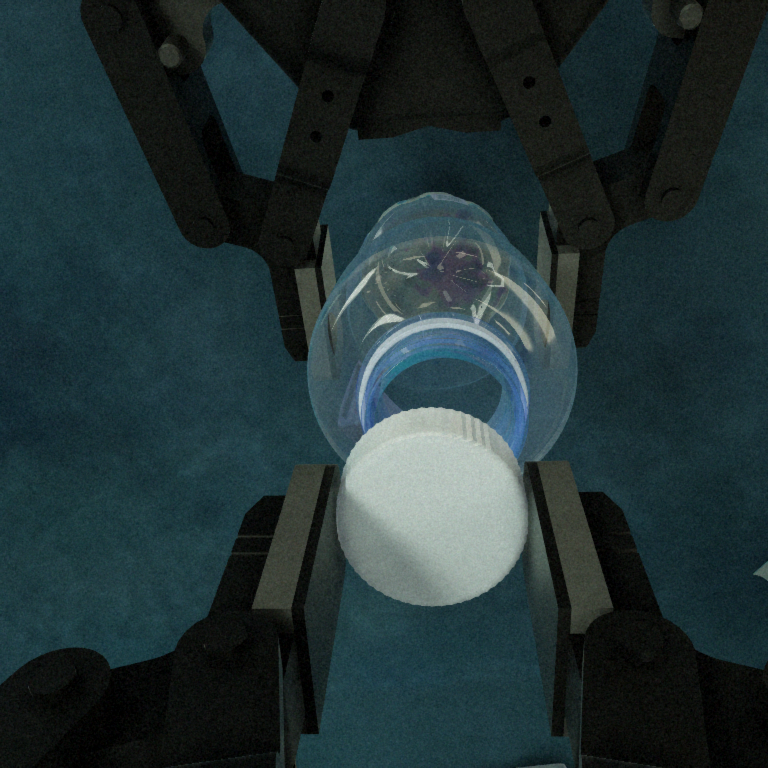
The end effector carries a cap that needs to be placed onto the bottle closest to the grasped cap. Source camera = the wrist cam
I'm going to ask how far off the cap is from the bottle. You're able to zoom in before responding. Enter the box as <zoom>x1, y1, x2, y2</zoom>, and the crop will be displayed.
<zoom>130, 190, 590, 650</zoom>
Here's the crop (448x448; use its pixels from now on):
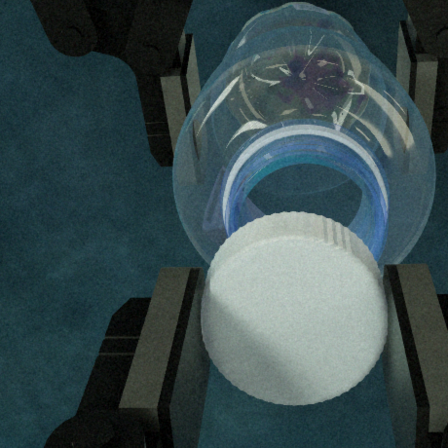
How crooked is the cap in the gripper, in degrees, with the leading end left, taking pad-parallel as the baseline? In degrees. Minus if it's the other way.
0
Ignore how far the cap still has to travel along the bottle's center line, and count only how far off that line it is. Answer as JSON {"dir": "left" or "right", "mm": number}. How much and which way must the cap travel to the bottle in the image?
{"dir": "right", "mm": 3}
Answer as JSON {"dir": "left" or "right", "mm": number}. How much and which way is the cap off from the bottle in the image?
{"dir": "left", "mm": 3}
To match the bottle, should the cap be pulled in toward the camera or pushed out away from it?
Pulled in
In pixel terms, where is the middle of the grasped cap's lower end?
(293, 294)
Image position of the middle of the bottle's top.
(306, 230)
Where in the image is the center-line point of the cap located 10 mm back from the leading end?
(293, 320)
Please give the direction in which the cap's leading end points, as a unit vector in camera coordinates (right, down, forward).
[0.05, -0.30, 0.95]
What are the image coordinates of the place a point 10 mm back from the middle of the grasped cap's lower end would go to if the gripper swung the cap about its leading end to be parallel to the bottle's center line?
(294, 319)
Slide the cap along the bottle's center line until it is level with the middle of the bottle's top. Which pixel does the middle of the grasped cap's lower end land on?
(293, 289)
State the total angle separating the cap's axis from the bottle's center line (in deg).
1 degree
